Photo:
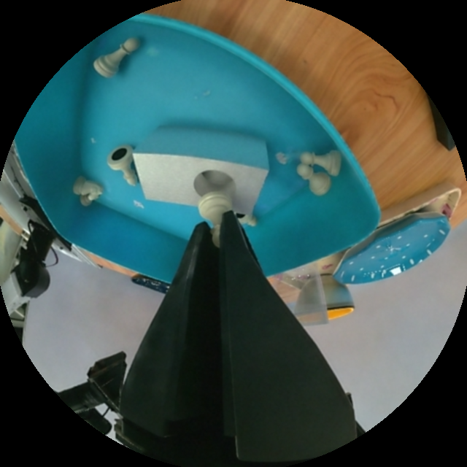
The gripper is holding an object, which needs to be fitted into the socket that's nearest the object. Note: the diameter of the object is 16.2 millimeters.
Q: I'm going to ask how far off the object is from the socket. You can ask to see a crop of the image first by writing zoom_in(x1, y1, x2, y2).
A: zoom_in(180, 140, 280, 240)
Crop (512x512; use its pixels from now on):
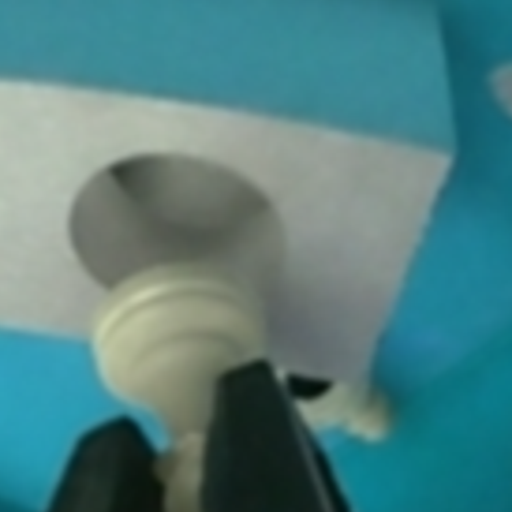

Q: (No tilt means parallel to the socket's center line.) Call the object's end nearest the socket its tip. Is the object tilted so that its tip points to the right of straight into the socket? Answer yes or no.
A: no

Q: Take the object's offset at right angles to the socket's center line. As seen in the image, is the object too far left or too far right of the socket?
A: Too far right

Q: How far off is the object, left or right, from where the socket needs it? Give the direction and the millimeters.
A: 1.7 mm right

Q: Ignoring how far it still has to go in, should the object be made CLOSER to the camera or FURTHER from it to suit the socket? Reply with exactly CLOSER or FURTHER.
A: CLOSER

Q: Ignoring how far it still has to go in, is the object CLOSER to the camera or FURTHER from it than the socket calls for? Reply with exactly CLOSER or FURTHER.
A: FURTHER

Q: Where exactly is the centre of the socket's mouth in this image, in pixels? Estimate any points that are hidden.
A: (176, 241)

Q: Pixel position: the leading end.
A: (176, 321)

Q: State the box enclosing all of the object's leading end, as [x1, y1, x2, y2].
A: [91, 259, 258, 374]

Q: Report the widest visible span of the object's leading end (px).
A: 170

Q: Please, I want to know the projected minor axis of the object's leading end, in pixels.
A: 112

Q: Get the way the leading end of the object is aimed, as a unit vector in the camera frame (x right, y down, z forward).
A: [-0.22, -0.84, 0.50]

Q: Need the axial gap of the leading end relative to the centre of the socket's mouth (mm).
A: 5.6

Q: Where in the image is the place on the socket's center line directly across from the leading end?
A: (166, 282)

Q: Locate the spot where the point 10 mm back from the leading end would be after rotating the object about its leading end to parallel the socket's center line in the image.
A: (158, 403)

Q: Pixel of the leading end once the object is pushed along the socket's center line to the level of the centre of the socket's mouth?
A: (185, 280)
